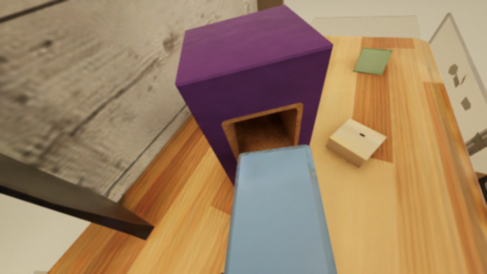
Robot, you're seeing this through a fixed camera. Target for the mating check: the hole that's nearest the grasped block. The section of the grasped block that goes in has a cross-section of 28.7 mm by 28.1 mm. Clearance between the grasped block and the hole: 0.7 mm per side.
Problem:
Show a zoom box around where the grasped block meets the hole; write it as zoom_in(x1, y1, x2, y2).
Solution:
zoom_in(210, 50, 430, 270)
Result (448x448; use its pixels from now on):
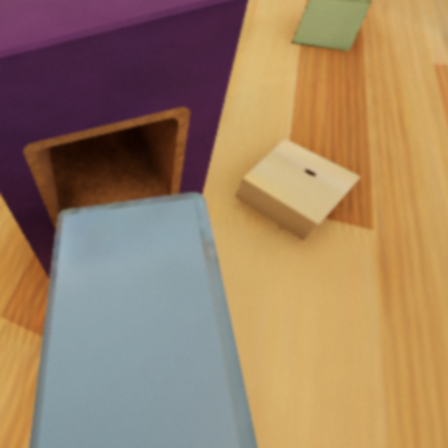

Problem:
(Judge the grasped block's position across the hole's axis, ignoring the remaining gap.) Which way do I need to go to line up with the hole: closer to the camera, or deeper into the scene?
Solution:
Closer to the camera.

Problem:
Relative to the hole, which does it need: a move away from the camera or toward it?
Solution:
toward

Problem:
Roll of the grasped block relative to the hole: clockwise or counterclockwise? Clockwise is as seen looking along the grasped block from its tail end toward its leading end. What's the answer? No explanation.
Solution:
counterclockwise

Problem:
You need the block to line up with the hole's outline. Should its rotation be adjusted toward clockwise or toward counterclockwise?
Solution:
It should be adjusted toward clockwise.
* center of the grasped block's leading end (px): [138, 232]
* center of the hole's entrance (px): [111, 179]
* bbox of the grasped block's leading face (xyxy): [55, 185, 209, 263]
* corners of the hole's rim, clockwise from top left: [34, 150], [179, 115], [170, 200], [62, 225]
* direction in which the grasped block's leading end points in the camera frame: [0.08, -0.78, 0.62]

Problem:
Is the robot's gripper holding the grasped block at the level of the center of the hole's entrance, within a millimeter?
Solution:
no
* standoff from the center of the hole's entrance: 12.7 mm
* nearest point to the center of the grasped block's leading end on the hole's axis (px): [125, 225]
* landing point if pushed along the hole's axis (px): [123, 187]
